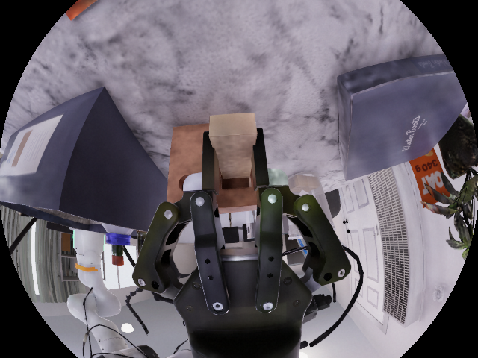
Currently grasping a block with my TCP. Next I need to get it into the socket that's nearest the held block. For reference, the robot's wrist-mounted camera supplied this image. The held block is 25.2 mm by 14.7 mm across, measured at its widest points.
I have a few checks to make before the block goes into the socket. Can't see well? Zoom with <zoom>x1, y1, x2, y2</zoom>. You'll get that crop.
<zoom>190, 110, 300, 220</zoom>
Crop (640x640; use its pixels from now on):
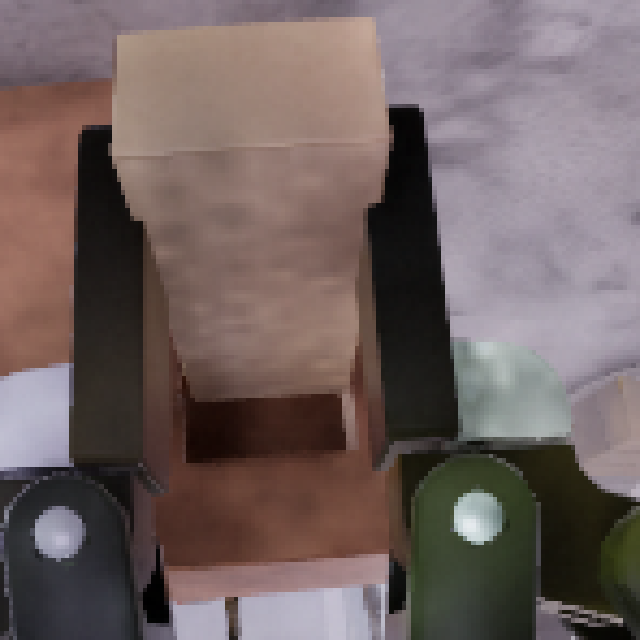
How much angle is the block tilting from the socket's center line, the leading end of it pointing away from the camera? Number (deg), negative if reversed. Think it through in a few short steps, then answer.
If it were straight, the block would be seen about 24° from end-on
It's seen about 20° from end-on
Its tail end leans 24 - 20 = 4° closer to the camera, so its leading end points farther from the camera
So: 4
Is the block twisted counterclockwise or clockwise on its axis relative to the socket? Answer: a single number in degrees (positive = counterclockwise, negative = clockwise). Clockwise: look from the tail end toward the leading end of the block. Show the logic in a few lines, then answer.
Across its leading end, its midline runs from x=192, y=360 to x=345, y=350
Matched to the socket, that would run from x=192, y=362 to x=345, y=347
So it's rolled about 2° clockwise
So: -2
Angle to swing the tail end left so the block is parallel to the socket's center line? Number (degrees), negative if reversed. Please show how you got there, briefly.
Leading end at x=268, y=355
50 mm back along its center line: x=257, y=209
If it were straight, that would be at x=283, y=180
The difference has a component of 23.2 px left
At about 8.59 px/mm, that's 23.2 / 8.59 = 2.7 mm
Its tail end leans asin(2.7 / 50) = 3° that way, so its leading end points right
So: -3
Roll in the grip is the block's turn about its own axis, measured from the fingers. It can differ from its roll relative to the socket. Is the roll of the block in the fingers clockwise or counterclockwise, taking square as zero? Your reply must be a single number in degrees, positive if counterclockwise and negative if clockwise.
1
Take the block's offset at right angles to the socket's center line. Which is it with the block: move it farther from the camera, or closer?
Move it closer to the camera, 7.4 mm.
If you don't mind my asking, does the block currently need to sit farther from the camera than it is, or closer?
closer
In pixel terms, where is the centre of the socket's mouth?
x=267, y=405
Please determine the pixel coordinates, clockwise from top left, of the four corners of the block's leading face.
x=190, y=318, x=341, y=308, x=349, y=392, x=193, y=403
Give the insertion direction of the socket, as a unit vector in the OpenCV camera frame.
[-0.05, 0.37, 0.93]
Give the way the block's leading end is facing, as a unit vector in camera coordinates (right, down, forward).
[0.01, 0.29, 0.96]
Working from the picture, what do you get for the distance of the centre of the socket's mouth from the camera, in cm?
15.8 cm
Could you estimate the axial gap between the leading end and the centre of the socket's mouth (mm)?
3.6 mm
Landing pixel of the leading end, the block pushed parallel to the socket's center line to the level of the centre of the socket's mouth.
x=268, y=364
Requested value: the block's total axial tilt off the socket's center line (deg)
6°
